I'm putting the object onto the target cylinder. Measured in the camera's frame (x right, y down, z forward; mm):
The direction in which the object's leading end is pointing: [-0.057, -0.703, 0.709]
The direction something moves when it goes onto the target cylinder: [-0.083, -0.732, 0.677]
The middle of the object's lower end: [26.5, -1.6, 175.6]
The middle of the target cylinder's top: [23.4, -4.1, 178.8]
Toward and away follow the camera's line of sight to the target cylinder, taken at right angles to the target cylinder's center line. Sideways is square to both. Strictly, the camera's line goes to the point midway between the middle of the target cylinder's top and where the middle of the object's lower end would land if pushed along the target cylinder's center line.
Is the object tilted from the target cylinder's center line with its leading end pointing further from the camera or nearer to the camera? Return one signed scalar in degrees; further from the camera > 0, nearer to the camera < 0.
+3
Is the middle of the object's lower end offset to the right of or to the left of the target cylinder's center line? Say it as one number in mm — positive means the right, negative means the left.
+2.8
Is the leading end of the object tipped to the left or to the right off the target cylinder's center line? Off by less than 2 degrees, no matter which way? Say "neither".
neither
